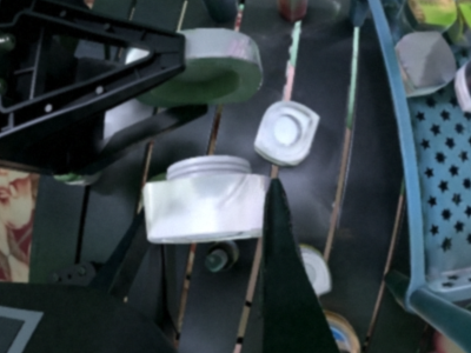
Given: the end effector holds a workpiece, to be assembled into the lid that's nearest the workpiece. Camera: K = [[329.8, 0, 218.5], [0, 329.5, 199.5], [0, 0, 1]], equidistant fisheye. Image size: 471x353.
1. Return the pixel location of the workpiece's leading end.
(208, 168)
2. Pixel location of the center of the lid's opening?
(195, 86)
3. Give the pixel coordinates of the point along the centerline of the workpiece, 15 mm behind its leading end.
(211, 203)
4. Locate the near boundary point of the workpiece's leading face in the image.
(207, 155)
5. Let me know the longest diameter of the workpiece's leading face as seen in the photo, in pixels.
83
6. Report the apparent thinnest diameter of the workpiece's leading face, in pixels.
23
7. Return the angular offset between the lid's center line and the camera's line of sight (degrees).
66
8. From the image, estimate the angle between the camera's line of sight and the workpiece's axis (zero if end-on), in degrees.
74
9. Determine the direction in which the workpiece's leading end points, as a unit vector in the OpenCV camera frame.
[-0.08, -0.98, 0.18]
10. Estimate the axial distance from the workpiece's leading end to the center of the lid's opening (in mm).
32.6
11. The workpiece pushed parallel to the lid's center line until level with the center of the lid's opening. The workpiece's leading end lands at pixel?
(202, 98)
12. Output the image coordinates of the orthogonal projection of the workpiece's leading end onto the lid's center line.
(201, 163)
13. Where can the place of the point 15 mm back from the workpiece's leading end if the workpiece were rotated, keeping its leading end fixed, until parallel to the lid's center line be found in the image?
(211, 203)
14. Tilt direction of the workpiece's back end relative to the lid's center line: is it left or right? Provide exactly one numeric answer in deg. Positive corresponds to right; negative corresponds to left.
0
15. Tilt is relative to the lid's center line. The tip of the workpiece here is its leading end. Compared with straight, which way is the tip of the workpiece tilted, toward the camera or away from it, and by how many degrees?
Away from the camera, 7°
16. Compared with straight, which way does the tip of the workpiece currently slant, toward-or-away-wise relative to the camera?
Away from the camera
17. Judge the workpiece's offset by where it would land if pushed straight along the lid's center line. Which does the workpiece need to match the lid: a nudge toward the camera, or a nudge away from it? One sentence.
It needs a nudge toward the camera.
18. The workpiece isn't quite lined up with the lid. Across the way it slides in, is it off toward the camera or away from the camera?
away
